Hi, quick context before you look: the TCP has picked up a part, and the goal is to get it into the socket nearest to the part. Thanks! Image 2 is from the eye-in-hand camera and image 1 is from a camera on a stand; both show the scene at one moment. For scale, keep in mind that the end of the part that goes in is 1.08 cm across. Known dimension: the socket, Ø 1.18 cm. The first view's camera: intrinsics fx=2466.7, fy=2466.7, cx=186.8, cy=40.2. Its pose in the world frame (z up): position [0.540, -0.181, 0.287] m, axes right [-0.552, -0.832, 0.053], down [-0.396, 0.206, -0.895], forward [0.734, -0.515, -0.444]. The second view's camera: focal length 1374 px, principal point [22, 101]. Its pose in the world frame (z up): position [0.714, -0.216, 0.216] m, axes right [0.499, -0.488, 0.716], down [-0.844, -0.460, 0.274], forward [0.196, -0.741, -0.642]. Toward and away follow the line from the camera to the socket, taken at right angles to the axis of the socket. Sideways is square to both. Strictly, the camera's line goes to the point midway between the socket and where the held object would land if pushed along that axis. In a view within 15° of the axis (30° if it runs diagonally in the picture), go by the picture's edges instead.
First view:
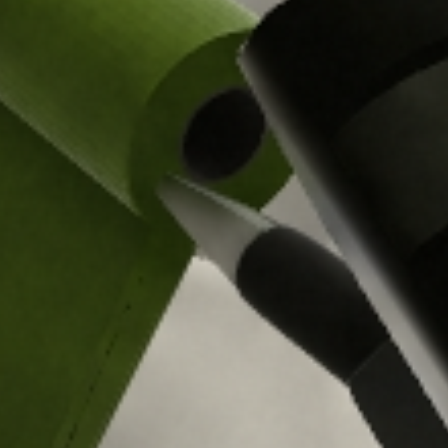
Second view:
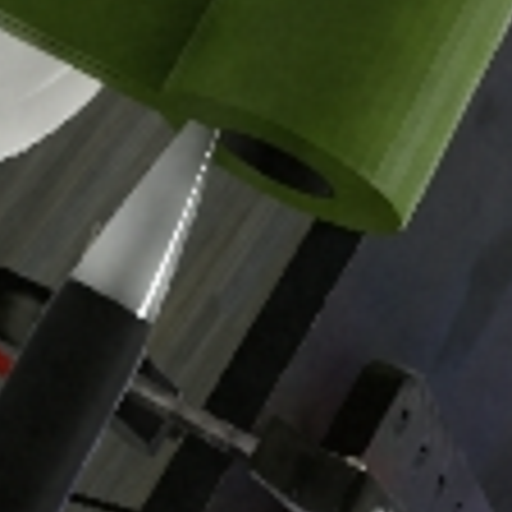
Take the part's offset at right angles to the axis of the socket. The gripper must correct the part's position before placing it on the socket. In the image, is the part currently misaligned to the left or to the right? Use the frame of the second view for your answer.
To the left
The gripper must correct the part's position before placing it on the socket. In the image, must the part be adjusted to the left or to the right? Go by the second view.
To the right
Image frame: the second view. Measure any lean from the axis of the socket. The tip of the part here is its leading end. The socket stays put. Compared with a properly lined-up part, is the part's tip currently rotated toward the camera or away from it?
The tip is rotated 4° toward the camera.
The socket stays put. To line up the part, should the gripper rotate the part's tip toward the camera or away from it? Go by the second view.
Rotate the tip 4° away from the camera.
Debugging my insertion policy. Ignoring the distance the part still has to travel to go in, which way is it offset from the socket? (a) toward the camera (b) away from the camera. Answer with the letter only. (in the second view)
a
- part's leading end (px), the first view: [167, 185]
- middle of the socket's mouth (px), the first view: [224, 134]
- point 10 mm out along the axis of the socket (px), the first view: [273, 171]
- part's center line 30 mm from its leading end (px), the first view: [330, 310]
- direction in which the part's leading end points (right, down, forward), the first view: [-0.60, -0.42, 0.69]
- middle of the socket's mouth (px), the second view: [275, 164]
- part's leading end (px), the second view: [204, 129]
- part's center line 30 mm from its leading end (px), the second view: [54, 403]
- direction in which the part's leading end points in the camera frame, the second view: [0.50, -0.86, 0.13]
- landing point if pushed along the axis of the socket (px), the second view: [213, 114]
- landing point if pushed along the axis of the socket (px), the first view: [159, 178]
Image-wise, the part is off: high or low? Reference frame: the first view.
Low
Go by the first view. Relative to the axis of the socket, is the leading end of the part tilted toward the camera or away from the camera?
toward
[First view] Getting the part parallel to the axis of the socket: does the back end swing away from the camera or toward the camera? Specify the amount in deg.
toward, 4°
